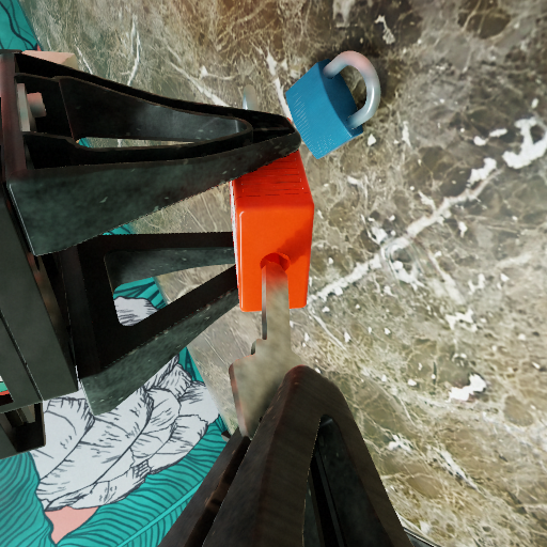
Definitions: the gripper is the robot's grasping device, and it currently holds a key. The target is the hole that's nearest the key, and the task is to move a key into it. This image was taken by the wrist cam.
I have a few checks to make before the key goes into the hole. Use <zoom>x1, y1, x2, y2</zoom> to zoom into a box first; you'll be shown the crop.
<zoom>180, 220, 310, 350</zoom>
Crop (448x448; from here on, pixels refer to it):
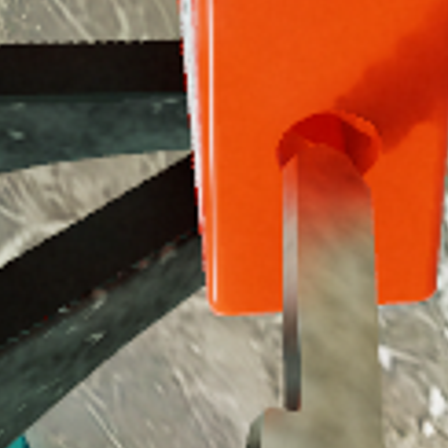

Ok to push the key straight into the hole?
Not yet. Tilt the key's back end 6° to the right, pivoting on its leading end. Then guide it straight in.

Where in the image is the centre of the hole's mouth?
(328, 150)

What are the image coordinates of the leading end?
(327, 155)

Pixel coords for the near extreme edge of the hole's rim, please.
(321, 111)

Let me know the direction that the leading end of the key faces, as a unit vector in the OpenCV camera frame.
[-0.01, -0.68, 0.73]

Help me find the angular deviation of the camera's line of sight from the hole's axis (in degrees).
43°

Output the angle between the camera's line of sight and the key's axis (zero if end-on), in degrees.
42°

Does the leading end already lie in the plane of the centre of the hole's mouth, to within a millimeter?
Yes

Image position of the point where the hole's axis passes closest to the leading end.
(329, 156)

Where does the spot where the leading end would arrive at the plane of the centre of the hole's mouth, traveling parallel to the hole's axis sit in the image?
(325, 149)
